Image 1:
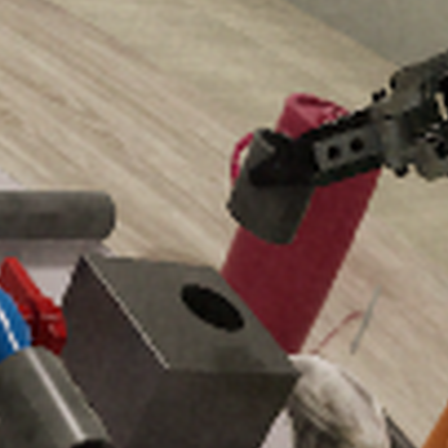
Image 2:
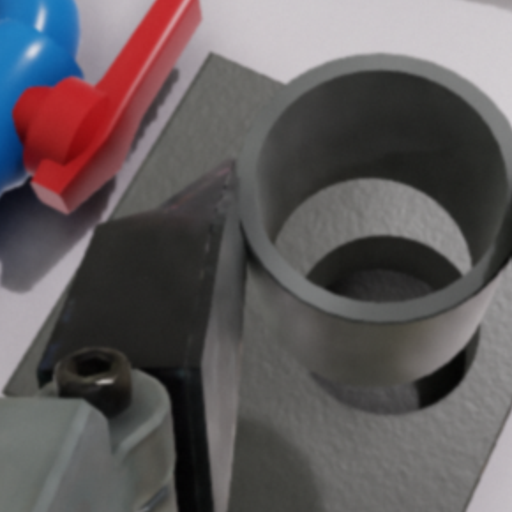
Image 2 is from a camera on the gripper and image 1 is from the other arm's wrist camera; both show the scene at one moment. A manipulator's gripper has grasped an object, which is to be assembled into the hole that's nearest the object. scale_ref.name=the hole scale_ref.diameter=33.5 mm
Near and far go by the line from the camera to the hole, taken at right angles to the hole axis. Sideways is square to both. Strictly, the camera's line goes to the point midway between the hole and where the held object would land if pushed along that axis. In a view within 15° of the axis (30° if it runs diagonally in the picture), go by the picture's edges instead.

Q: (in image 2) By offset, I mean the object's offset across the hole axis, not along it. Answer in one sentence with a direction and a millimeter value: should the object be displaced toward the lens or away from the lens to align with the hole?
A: It should be displaced 6.6 mm away from the lens.

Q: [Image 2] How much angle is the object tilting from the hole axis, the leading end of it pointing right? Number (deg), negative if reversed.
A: 1
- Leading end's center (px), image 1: (259, 222)
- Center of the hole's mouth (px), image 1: (212, 307)
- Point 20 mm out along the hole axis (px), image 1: (230, 266)
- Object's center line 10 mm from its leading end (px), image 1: (269, 200)
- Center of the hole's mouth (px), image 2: (385, 322)
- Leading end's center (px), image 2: (370, 271)
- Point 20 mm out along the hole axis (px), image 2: (393, 288)
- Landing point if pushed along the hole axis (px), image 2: (358, 353)
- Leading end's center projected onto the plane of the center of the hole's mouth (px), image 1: (217, 317)

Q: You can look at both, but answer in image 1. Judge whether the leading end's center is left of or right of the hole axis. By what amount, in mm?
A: Right, 4.2 mm

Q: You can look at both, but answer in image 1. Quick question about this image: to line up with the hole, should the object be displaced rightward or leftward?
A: It should be displaced leftward.
